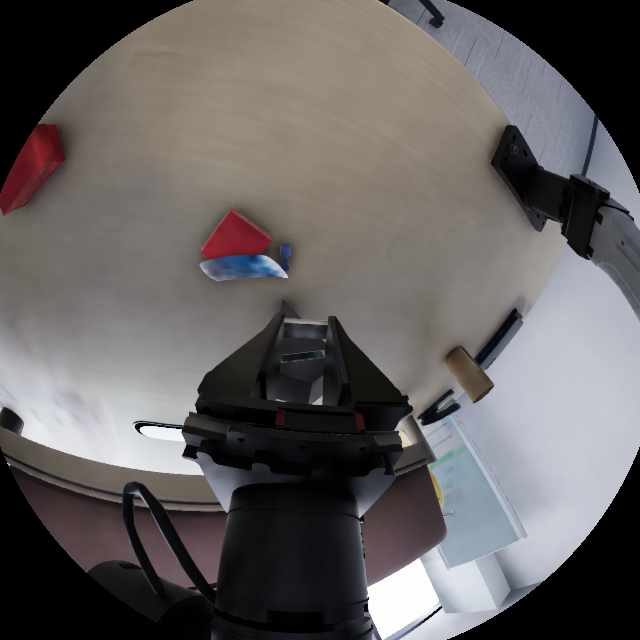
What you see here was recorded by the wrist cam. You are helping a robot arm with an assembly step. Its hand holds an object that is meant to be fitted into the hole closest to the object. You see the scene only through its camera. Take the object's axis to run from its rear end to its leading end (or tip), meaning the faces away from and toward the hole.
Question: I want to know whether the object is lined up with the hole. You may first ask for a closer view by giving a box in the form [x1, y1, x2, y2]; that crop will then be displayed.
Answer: [250, 300, 350, 400]
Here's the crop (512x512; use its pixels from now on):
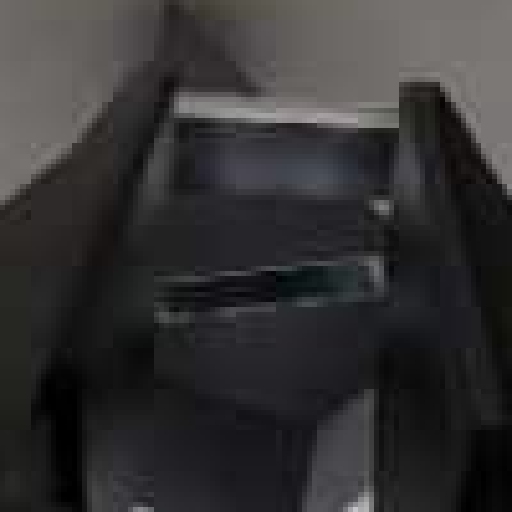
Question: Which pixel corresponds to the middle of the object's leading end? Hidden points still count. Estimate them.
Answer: [285, 182]
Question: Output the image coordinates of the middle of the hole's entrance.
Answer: [269, 289]
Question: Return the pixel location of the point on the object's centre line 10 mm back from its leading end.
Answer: [293, 118]
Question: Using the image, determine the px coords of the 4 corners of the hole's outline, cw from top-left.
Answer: [157, 283], [365, 259], [380, 293], [167, 320]
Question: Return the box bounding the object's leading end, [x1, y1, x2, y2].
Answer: [170, 163, 400, 200]
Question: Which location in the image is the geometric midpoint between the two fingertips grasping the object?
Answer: [286, 160]
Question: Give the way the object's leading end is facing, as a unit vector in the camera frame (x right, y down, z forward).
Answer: [-0.14, 0.85, 0.50]
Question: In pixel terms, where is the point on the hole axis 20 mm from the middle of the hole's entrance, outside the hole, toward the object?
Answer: [284, 184]
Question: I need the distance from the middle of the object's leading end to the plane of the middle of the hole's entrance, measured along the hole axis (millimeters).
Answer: 20.3
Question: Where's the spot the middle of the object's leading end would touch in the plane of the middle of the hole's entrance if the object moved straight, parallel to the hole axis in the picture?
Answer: [270, 289]
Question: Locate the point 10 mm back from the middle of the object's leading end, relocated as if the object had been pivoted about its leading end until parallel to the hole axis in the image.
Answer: [293, 123]
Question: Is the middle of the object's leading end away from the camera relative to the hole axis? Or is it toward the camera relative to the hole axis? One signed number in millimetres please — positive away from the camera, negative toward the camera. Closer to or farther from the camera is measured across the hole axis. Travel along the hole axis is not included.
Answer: 0.1
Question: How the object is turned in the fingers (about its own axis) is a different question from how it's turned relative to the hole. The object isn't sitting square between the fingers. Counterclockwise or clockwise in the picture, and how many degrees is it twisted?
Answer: Counterclockwise, 6°
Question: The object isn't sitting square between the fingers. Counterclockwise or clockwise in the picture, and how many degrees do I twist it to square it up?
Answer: Clockwise, 6°
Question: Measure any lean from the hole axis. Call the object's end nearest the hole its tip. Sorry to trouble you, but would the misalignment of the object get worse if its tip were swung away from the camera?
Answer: No
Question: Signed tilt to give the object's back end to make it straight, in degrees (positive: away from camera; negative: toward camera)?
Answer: -7°
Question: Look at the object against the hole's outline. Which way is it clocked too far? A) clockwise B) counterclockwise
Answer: A
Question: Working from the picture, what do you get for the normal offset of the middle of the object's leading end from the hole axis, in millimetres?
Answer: 0.1
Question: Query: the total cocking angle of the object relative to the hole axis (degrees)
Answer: 7
